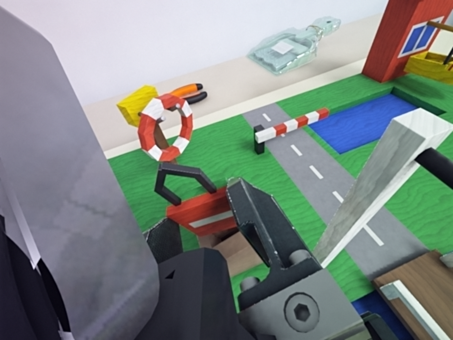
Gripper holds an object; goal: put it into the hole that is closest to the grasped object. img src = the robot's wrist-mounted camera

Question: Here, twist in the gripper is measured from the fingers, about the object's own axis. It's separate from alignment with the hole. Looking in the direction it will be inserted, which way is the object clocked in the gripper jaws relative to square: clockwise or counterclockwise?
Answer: Clockwise

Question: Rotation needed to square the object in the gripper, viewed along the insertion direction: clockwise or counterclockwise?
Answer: Counterclockwise

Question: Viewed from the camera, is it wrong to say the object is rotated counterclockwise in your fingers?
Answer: Yes

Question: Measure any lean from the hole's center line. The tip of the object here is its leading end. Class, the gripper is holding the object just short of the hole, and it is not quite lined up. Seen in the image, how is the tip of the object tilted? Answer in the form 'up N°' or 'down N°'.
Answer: down 5.1°

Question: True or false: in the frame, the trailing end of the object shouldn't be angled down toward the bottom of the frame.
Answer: False

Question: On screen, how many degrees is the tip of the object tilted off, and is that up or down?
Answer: 5.1°, down

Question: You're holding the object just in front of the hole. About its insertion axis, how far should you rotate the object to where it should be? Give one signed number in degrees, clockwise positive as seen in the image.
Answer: -13.7°

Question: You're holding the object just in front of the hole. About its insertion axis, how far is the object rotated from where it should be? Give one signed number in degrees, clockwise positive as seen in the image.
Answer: +13.7°

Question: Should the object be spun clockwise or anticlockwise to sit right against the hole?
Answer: anticlockwise
